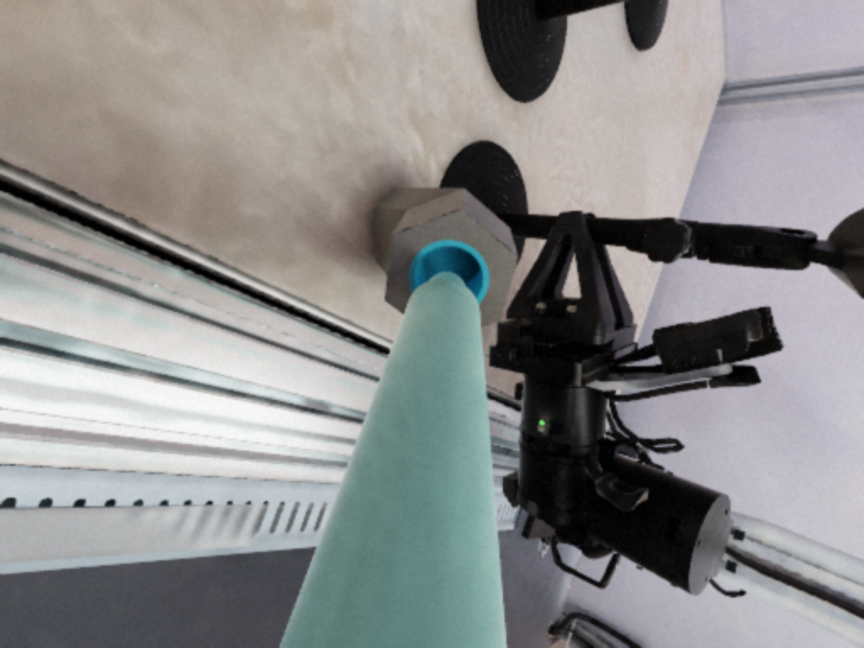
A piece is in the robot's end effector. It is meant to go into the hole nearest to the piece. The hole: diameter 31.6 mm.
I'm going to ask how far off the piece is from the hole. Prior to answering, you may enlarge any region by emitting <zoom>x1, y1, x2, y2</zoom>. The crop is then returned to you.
<zoom>320, 190, 600, 470</zoom>
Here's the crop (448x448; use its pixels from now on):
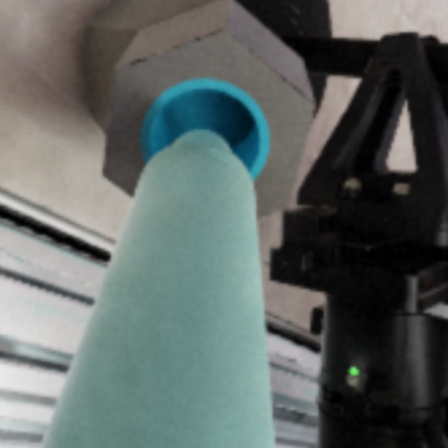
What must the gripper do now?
Shift the piece 3.8 mm closer to the camera. Then push it straight in.
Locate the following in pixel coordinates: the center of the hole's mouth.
(204, 142)
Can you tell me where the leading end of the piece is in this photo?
(201, 156)
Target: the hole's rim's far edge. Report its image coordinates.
(197, 191)
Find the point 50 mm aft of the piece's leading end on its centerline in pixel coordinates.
(189, 239)
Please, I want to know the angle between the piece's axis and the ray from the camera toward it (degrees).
21.7°
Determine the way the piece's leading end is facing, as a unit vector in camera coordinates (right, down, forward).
[0.08, -0.44, 0.89]
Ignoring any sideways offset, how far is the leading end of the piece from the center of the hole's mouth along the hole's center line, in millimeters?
1.8 mm
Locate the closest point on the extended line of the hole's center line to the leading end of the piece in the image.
(204, 144)
